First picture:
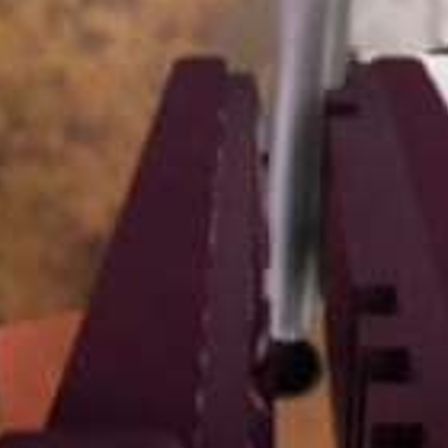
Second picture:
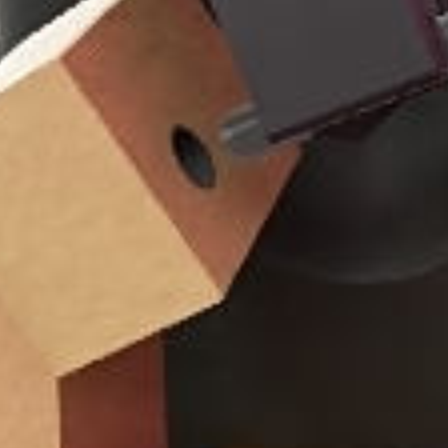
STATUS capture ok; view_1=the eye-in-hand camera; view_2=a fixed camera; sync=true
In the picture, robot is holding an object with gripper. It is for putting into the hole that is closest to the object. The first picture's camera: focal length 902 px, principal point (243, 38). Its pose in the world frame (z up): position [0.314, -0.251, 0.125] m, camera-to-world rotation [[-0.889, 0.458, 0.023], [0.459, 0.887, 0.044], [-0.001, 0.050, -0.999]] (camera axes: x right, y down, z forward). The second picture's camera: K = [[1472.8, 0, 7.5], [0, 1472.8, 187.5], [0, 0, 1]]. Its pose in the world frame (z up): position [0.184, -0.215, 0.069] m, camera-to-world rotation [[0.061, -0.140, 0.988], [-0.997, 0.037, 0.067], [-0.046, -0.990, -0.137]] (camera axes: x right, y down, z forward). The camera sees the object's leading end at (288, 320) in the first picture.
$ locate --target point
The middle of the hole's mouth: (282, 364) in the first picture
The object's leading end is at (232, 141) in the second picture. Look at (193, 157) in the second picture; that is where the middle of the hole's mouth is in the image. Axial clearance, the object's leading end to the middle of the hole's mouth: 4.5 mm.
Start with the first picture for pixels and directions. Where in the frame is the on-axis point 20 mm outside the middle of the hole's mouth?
(296, 171)
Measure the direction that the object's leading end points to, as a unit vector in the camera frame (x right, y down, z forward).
[-0.04, 0.90, 0.43]
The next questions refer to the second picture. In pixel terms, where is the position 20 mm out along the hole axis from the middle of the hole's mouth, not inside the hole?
(373, 59)
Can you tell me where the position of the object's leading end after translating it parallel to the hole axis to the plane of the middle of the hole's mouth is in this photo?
(194, 162)
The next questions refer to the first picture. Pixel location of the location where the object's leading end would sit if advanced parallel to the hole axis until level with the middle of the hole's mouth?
(285, 359)
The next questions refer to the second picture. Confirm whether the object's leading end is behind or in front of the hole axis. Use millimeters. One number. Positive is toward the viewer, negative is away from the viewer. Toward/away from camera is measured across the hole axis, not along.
0
